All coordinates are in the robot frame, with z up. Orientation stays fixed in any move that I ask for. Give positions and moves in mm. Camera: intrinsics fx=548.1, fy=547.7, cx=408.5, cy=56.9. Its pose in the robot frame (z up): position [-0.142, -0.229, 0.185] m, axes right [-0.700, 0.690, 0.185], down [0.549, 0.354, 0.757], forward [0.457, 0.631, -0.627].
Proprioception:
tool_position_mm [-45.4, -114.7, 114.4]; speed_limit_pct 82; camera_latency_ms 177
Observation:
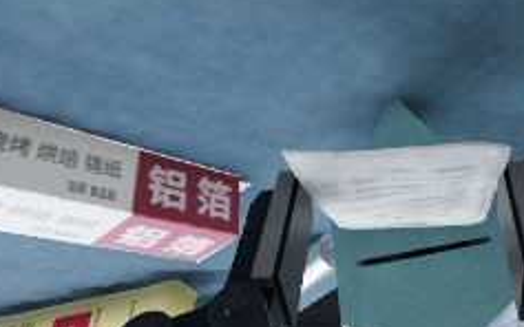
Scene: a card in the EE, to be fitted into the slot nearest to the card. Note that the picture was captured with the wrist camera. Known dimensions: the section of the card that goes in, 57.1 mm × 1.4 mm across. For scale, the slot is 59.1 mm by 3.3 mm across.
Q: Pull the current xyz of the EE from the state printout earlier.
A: [-45.4, -114.7, 114.4]
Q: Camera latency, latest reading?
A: 177 ms
